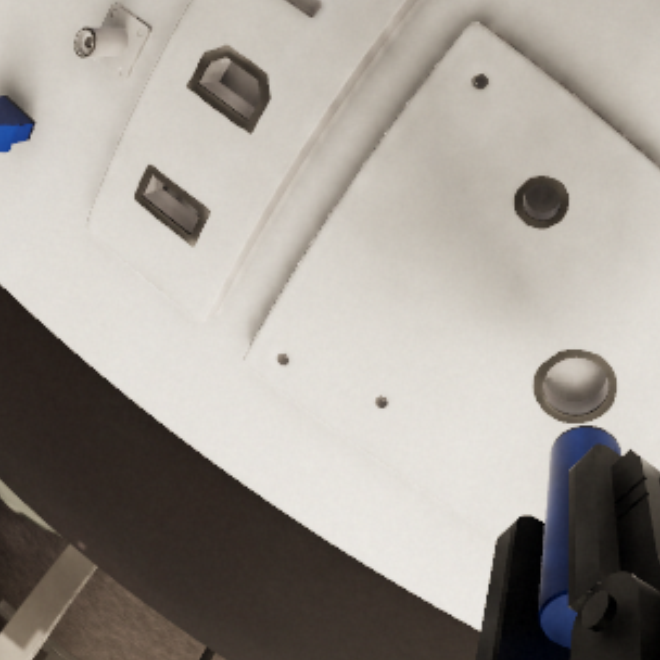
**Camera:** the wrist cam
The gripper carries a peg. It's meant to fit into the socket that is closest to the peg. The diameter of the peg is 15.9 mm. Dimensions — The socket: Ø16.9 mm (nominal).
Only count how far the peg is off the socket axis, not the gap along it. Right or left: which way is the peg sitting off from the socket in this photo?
right
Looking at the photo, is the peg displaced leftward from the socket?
No
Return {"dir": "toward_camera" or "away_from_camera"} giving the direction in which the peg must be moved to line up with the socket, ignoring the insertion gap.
{"dir": "toward_camera"}
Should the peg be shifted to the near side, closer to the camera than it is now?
Yes
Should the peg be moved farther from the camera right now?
No
